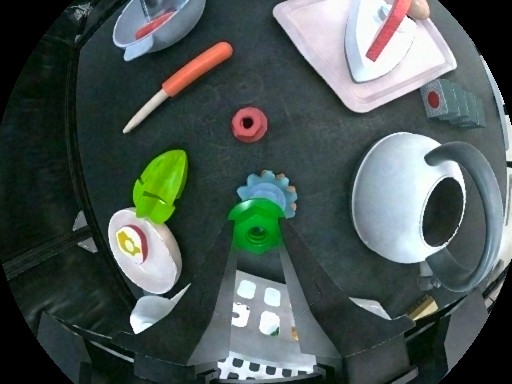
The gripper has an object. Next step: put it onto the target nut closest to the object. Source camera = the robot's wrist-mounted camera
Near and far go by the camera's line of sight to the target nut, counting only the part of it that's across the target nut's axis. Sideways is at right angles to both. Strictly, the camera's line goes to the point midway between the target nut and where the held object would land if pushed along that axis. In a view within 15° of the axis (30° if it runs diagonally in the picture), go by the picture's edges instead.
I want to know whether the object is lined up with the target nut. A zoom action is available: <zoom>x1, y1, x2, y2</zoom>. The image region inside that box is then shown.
<zoom>200, 160, 310, 270</zoom>
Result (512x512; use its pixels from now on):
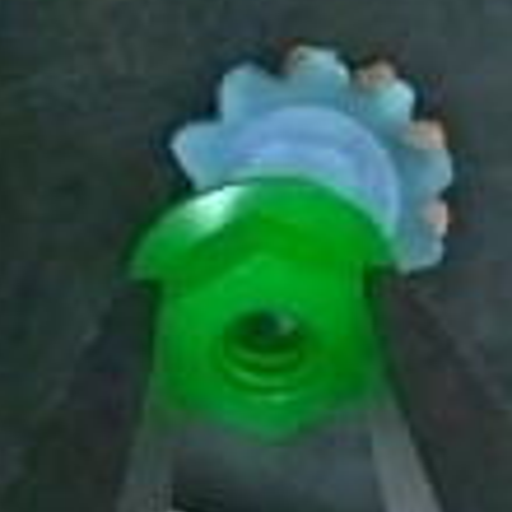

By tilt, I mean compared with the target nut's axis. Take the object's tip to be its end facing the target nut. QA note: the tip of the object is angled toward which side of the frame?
Left

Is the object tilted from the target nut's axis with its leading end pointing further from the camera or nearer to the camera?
Nearer

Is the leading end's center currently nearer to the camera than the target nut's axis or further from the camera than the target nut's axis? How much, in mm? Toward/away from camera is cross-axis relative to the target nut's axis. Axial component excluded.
Further, 0.4 mm
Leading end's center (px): [264, 294]
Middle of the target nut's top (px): [298, 214]
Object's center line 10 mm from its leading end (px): [267, 343]
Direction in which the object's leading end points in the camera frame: [-0.03, -0.44, 0.90]
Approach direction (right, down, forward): [0.16, -0.18, 0.97]
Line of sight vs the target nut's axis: 17°

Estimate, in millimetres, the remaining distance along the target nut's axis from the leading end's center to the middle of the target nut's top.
Hard to tell from this far: roughly 26 to 41 mm. A closer look would help.
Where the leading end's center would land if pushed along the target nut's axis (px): [299, 217]
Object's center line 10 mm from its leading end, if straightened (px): [250, 324]
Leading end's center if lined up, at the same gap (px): [262, 290]
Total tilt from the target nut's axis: 19°
